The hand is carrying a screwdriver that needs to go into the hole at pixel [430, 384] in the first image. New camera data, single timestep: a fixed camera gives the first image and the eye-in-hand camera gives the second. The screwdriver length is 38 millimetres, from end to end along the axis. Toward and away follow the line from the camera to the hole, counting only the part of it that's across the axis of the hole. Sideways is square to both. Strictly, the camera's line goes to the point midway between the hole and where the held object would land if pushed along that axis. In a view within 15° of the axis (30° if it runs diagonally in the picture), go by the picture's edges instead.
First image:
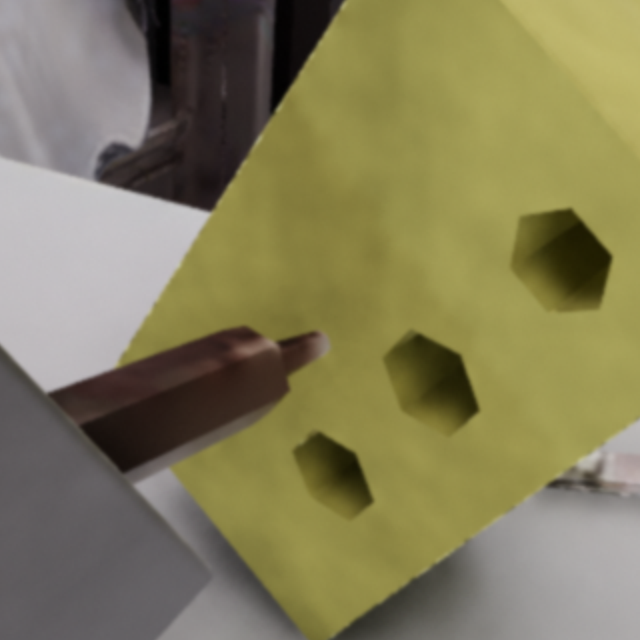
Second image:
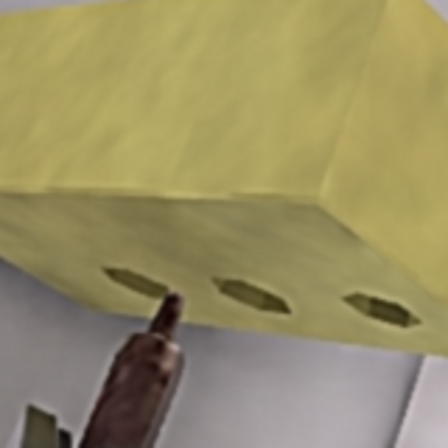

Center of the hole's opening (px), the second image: (251, 296)
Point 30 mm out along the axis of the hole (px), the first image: (122, 623)
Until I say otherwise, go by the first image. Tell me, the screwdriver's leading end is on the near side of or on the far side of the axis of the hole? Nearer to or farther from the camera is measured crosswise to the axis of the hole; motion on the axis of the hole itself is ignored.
Far side
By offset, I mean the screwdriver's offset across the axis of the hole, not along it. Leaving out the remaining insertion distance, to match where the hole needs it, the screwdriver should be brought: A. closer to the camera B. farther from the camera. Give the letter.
A
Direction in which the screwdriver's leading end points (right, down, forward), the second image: [0.36, -0.89, 0.28]
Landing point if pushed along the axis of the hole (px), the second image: (189, 262)
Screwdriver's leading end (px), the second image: (176, 295)
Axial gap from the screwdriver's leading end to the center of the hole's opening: 4.4 mm
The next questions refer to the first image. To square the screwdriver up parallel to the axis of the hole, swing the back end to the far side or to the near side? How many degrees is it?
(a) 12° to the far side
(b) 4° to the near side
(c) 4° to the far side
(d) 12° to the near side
c
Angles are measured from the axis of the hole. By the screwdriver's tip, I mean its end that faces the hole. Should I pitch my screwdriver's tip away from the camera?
No.
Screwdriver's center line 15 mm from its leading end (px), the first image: (166, 408)
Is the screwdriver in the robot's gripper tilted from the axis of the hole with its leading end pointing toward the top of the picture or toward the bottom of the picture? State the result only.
Down
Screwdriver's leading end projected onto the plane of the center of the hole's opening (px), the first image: (355, 322)
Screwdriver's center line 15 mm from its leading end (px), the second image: (132, 406)
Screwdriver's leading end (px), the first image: (321, 342)
